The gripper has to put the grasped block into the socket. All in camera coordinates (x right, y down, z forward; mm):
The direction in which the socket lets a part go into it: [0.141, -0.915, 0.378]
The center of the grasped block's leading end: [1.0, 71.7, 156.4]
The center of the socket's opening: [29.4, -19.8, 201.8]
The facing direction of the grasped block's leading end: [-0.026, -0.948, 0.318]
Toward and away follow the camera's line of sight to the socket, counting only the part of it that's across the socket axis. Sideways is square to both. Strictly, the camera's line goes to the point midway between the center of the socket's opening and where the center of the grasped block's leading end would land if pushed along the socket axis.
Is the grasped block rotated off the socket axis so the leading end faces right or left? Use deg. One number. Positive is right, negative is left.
-9
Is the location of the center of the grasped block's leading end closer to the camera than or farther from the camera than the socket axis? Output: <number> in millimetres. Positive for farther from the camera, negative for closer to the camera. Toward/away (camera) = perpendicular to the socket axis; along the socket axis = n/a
-7.7
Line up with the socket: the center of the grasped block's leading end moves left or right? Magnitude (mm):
Right, 13.3 mm
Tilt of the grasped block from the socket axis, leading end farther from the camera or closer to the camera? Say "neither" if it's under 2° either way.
Closer
